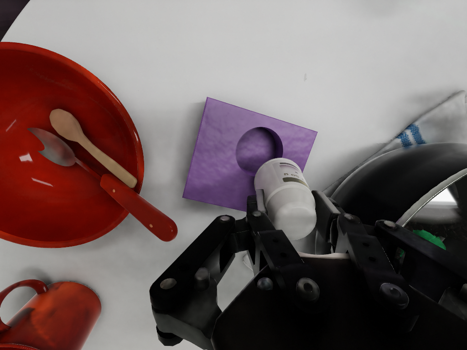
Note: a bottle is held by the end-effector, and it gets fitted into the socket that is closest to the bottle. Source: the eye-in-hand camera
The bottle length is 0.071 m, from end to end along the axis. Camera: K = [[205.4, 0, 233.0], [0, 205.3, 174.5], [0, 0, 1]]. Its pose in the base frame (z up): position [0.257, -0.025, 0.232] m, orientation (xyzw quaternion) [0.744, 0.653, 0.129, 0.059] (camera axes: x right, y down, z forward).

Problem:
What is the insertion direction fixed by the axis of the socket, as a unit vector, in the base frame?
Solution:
[0.00, 0.00, -1.00]

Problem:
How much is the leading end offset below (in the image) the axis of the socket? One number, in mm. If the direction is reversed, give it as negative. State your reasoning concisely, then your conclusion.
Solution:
Leading end at [278, 181], socket at [259, 152]
Gap along the axis ≈ 13.2 mm
Pushed straight in, it lands at [273, 177]
Its miss has a component of 25.4 px down in the image
Scale that way ≈ 0.99 px/mm
Offset = 25.4 / 0.99 = 25.7 mm
Final answer: 25.7

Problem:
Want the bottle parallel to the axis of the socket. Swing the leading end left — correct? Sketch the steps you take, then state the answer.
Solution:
Leading end at [278, 181]
50 mm back along its center line: [288, 207]
If it were straight, that would be at [300, 201]
The difference has a component of 11.3 px left
At about 1.34 px/mm, that's 11.3 / 1.34 = 8.4 mm
Its back end leans asin(8.4 / 50) = 10° that way, so its leading end points right
Final answer: yes

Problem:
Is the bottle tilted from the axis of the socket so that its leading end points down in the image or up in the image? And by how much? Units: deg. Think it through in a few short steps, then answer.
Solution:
Leading end at [278, 181]
50 mm back along its center line: [288, 207]
If it were straight, that would be at [300, 201]
The difference has a component of 5.9 px down in the image
At about 1.3 px/mm, that's 5.9 / 1.3 = 4.5 mm
Its back end leans asin(4.5 / 50) = 5° that way, so its leading end points up in the image
Final answer: up, 5 degrees

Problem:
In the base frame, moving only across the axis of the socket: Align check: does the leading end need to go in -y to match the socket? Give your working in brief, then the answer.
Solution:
Move right ≈ -15.6 mm, along [0.11, 0.99, 0.00]
Move down in the image ≈ -25.7 mm, along [0.99, -0.11, 0.00]
y: -15.6 × 0.99 + -25.7 × -0.11 = -12.6 mm
Final answer: yes

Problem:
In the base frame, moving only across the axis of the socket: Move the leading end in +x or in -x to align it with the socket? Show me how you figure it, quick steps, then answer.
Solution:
Move right ≈ -15.6 mm, along [0.11, 0.99, 0.00]
Move down in the image ≈ -25.7 mm, along [0.99, -0.11, 0.00]
x: -15.6 × 0.11 + -25.7 × 0.99 = -27.2 mm
Final answer: -x

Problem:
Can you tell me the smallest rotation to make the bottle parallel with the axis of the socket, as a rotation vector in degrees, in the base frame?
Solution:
[-10, -4, 0]

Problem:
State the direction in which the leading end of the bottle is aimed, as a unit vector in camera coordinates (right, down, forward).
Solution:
[0.06, -0.35, 0.94]
